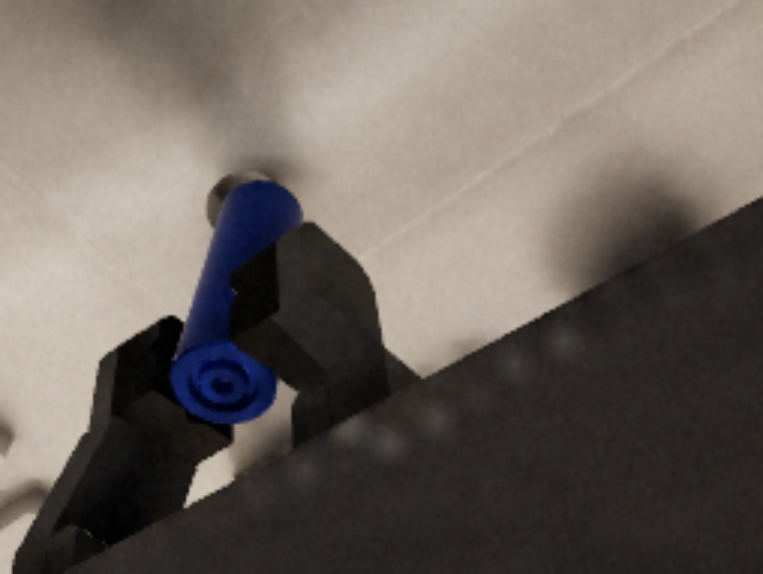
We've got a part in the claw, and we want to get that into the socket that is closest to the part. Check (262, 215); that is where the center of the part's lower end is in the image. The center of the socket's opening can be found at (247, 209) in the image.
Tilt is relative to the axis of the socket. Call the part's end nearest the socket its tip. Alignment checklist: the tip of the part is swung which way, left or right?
right
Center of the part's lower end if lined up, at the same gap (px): (245, 229)
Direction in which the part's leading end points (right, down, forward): [0.14, -0.51, 0.85]
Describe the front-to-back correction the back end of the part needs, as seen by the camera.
Leaning toward the camera
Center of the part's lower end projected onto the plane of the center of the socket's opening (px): (263, 195)
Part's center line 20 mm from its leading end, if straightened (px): (258, 270)
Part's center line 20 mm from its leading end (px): (248, 274)
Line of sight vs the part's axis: 32°
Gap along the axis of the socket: 8.5 mm
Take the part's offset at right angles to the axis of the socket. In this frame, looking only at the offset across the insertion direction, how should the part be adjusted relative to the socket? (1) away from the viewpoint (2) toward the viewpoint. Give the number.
1
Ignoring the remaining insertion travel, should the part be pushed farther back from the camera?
Yes.
